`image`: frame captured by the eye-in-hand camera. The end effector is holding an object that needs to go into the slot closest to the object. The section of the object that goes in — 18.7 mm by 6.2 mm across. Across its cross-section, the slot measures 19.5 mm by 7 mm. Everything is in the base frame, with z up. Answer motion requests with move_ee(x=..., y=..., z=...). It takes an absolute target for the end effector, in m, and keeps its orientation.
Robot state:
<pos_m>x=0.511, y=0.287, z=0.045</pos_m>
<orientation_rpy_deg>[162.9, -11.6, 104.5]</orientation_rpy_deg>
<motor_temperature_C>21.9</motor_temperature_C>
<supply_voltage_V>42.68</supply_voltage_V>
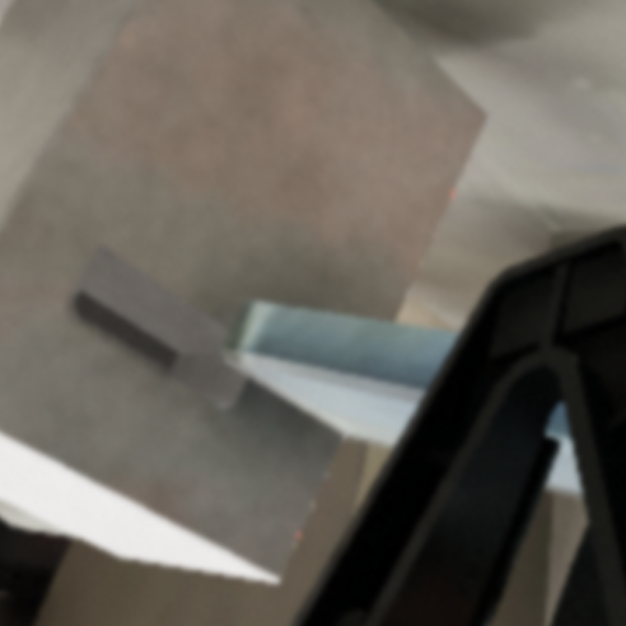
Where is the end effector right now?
x=0.511, y=0.287, z=0.045

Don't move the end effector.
move_ee(x=0.511, y=0.287, z=0.045)
